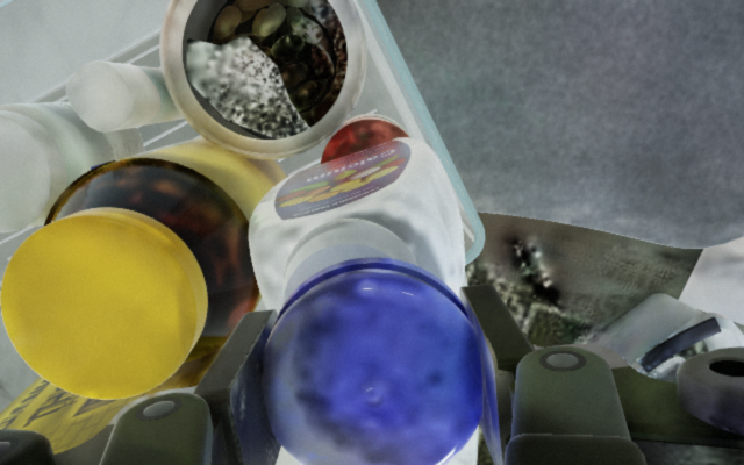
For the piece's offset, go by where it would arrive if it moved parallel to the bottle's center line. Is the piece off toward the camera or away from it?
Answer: away
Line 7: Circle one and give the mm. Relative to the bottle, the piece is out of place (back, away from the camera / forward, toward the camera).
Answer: Back, away from the camera, 1.7 mm
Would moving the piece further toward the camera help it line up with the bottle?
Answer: Yes
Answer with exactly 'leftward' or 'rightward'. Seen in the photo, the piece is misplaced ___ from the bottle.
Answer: rightward
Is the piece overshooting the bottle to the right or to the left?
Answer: right
